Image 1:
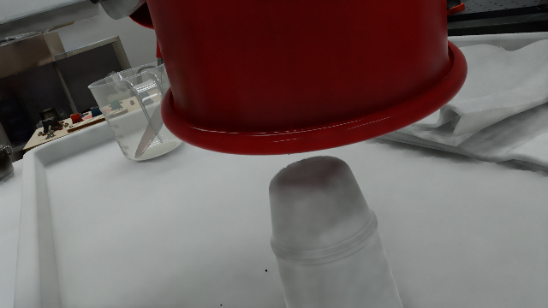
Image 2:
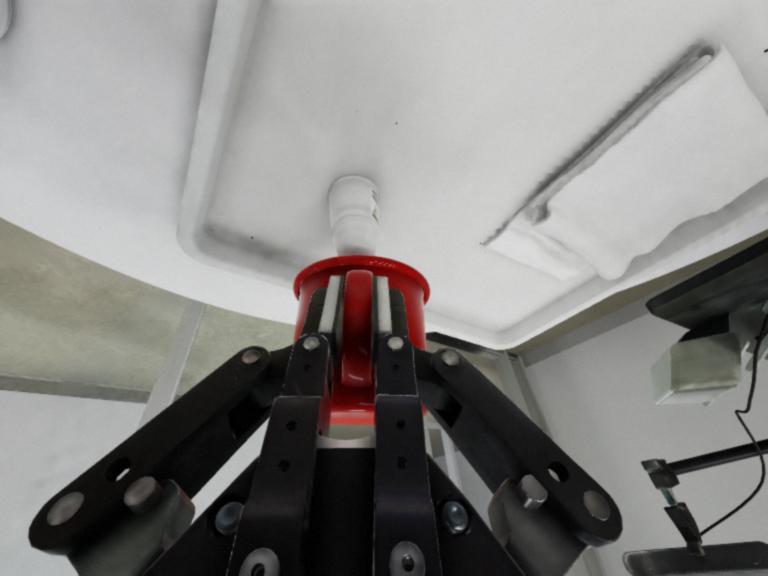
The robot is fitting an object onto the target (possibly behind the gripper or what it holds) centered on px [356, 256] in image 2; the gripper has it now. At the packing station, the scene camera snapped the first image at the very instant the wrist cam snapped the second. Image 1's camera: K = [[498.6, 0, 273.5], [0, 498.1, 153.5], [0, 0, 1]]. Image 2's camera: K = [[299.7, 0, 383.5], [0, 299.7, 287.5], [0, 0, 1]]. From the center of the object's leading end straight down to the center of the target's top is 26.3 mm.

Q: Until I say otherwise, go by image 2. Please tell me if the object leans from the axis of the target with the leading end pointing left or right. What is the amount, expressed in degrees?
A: 4° right
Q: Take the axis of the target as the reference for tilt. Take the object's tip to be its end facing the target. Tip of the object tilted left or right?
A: Right
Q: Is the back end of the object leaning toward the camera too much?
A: No
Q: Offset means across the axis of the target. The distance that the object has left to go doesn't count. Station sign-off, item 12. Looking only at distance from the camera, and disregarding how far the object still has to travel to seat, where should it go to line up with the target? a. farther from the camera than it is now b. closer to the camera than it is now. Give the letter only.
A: b
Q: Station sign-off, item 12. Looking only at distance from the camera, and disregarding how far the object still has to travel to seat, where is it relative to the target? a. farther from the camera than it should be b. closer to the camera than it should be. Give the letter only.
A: a
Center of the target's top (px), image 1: (305, 167)
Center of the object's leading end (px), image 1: (309, 86)
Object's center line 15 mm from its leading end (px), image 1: (302, 39)
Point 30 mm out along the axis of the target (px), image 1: (281, 81)
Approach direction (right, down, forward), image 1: [0.27, 0.91, 0.32]
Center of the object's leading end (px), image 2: (362, 291)
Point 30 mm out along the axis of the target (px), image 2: (357, 289)
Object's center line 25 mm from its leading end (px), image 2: (361, 325)
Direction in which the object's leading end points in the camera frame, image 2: [0.00, -0.87, 0.49]
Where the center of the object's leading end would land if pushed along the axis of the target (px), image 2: (361, 263)
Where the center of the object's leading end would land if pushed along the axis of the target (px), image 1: (329, 162)
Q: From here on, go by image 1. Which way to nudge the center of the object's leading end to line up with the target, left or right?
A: Left
